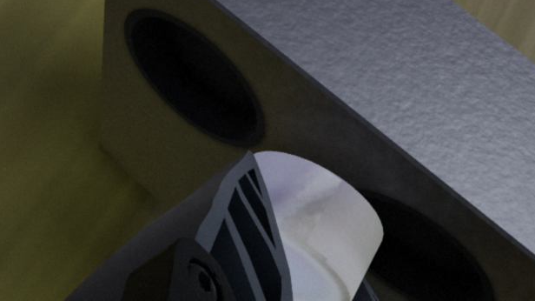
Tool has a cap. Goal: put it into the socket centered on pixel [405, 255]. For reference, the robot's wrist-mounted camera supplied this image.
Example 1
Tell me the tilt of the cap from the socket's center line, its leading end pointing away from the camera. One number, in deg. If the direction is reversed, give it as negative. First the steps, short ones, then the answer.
If it were straight, the cap would be seen about 66° from end-on
It's seen about 65° from end-on
Its back end leans 66 - 65 = 1° nearer to the camera, so its leading end points further from the camera
Final answer: 1
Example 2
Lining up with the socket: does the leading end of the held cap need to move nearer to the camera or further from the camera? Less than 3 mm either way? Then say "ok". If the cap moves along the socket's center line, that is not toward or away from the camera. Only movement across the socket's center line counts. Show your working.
Leading end at (312, 200), socket at (405, 255)
Gap along the axis ≈ 5.6 mm
Pushed straight in, it lands at (330, 177)
Its miss has a component of 17.7 px nearer to the camera
Scale that way ≈ 2.36 px/mm
Offset = 17.7 / 2.36 = 7.5 mm
Final answer: further
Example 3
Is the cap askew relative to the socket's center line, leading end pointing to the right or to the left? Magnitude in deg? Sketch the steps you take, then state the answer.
Leading end at (312, 200)
10 mm back along its center line: (285, 246)
If it were straight, that would be at (279, 242)
The difference has a component of 7.5 px to the right
At about 5.93 px/mm, that's 7.5 / 5.93 = 1.3 mm
Its back end leans asin(1.3 / 10) = 7° that way, so its leading end points to the left
Final answer: 7 degrees left
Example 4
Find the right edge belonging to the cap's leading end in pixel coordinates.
(381, 240)
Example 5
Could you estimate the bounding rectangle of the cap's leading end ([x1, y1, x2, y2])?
[244, 148, 384, 248]
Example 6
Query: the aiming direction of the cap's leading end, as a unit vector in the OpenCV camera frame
[0.49, -0.72, 0.49]
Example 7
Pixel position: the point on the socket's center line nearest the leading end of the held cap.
(389, 279)
